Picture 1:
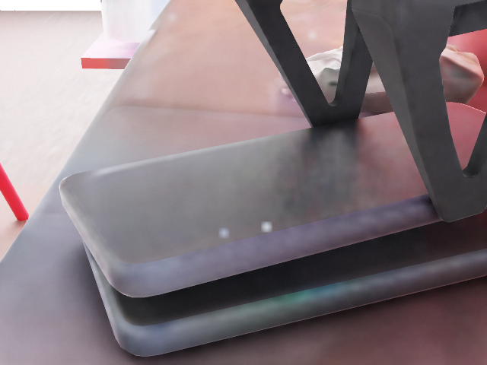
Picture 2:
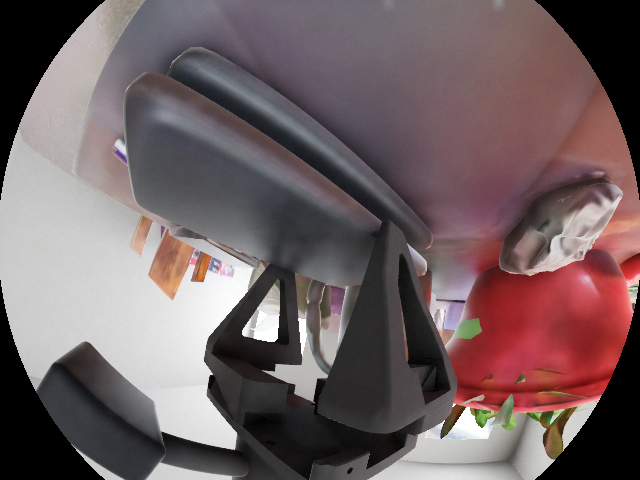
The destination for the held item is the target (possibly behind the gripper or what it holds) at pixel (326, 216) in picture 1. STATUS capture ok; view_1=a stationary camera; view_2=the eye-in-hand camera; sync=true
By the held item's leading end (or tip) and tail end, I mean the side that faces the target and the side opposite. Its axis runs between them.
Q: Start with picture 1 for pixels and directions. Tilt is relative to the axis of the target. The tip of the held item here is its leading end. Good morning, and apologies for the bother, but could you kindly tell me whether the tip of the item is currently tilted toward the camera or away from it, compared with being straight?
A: Toward
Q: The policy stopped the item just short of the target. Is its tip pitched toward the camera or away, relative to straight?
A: Its tip is pitched toward the camera.
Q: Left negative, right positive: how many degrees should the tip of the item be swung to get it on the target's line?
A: -4°
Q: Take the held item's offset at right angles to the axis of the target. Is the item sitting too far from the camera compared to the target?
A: No
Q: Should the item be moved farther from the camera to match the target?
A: Yes
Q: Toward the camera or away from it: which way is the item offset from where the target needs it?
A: Toward
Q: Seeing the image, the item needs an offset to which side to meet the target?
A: The right
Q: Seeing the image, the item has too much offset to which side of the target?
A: The left
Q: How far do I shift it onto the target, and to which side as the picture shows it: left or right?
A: 3 mm to the right
